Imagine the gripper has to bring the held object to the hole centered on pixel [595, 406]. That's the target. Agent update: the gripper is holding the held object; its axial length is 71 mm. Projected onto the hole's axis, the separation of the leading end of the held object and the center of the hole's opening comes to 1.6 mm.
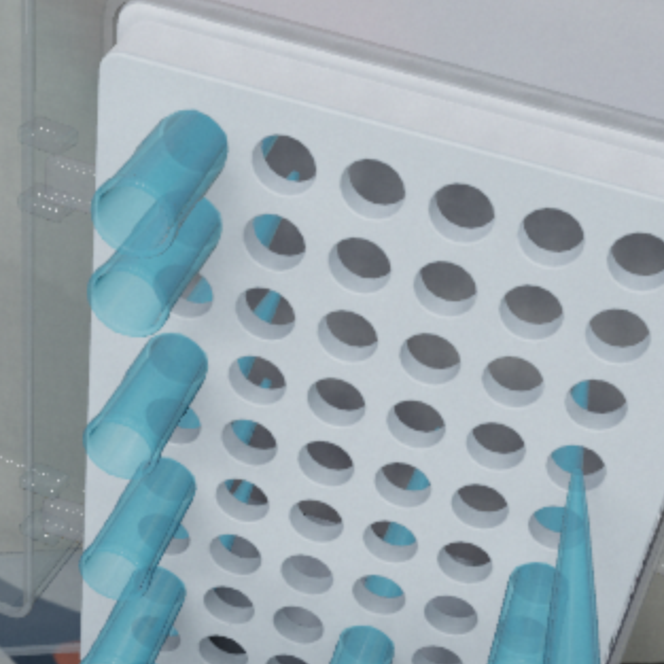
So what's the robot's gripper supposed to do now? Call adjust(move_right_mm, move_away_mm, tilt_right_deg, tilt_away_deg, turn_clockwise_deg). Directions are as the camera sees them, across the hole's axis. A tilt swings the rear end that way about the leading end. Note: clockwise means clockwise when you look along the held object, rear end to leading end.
adjust(0.6, -9.6, -6, 1, 0)
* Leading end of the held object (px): x=577, y=473
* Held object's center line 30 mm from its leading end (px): x=572, y=645
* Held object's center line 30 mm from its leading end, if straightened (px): x=541, y=643
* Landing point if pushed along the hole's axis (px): x=578, y=465
